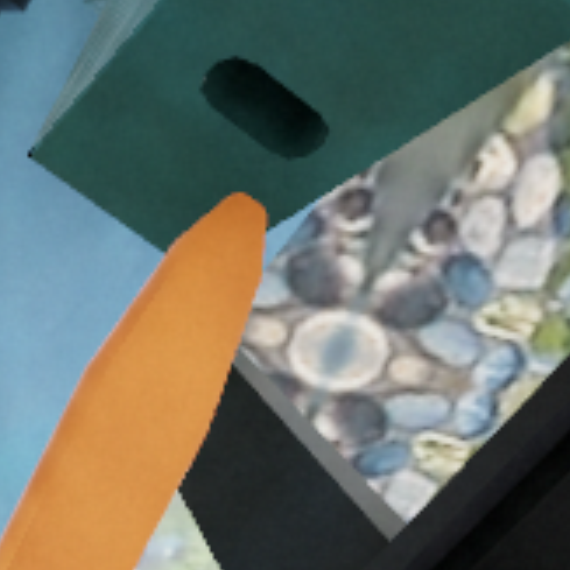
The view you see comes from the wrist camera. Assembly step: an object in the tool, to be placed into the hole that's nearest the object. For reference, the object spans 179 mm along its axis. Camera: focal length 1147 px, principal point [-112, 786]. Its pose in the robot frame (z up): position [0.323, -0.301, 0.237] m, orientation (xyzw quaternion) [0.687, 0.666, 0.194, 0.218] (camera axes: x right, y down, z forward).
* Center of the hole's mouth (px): [263, 110]
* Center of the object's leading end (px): [244, 209]
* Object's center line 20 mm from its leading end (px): [172, 349]
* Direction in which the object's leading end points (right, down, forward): [0.46, -0.89, 0.04]
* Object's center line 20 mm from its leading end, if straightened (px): [172, 351]
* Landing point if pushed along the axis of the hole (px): [271, 156]

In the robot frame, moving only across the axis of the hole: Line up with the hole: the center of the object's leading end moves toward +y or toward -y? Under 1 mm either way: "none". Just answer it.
-y

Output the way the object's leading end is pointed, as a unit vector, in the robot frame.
[-0.70, 0.47, -0.54]

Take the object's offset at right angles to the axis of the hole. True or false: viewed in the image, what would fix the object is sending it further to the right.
False

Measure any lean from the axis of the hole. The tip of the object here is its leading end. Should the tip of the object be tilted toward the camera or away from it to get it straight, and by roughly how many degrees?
Toward the camera, 2°

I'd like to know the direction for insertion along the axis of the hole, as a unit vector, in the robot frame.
[-0.72, 0.47, -0.51]

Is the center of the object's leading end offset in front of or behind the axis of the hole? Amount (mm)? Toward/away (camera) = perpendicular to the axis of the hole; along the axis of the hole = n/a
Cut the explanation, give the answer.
Behind, 7.0 mm
